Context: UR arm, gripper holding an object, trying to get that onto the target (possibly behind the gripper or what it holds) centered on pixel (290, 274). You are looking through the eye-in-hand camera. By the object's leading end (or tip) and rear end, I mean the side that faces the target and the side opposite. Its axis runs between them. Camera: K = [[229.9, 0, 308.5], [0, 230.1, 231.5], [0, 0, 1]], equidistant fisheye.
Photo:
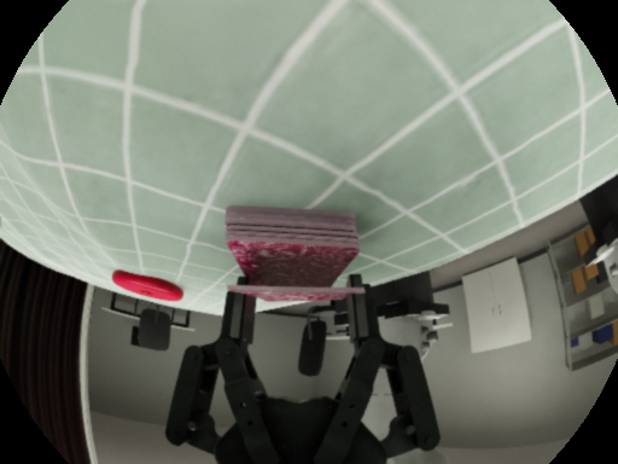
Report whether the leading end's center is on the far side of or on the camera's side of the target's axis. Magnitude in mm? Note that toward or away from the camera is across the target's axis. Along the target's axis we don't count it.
Hard to tell from this view: probably between 1.0 mm to the far side and 11.0 mm to the far side. A closer look or another angle would help.
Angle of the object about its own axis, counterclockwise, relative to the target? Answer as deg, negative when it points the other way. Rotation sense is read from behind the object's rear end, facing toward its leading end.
+7.0
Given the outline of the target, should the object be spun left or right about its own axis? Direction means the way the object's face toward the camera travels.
Right
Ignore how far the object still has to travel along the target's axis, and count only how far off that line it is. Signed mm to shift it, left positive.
5.4 mm
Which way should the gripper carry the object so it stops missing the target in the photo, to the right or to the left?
It should carry it to the left.
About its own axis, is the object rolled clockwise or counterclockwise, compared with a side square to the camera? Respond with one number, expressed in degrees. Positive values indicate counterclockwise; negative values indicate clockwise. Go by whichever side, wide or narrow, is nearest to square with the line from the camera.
+3.6
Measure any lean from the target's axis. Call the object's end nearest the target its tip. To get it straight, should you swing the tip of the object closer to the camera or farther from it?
farther
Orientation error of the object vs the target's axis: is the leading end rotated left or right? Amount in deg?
1.2° left
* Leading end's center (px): (299, 292)
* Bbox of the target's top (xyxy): [222, 238, 363, 291]
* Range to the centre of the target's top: 13.4 cm
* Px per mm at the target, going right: 1.7
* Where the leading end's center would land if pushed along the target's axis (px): (300, 276)
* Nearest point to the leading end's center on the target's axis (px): (290, 290)
